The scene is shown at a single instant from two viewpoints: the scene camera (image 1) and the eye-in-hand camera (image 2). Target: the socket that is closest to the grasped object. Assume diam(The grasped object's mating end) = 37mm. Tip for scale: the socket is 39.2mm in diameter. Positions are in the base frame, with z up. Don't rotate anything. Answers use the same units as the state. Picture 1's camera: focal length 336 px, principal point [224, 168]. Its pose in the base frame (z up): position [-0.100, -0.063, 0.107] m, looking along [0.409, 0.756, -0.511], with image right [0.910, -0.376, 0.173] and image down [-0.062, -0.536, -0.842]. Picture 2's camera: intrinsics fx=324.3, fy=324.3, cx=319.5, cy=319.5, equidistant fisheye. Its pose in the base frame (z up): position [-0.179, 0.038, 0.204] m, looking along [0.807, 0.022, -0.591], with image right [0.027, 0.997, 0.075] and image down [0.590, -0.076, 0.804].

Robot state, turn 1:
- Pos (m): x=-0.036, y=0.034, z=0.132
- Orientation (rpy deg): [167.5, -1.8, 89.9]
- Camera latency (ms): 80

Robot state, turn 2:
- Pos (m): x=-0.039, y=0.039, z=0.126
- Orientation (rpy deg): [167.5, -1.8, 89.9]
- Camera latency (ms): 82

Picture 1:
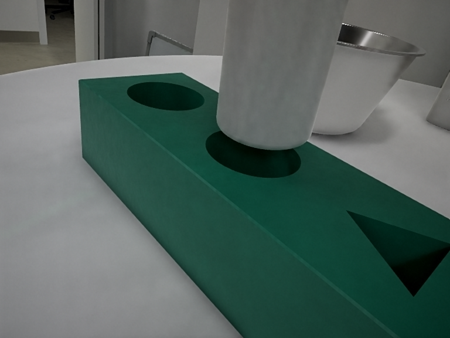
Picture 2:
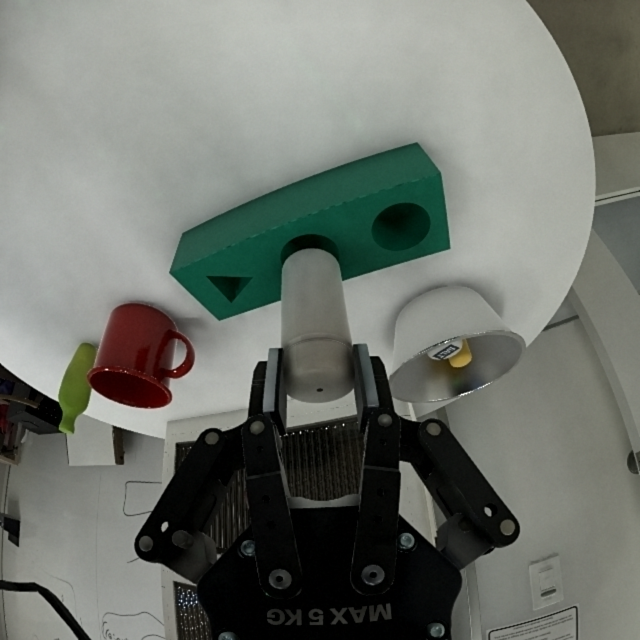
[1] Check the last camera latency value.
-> 82 ms
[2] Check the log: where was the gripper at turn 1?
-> x=-0.036, y=0.034, z=0.132
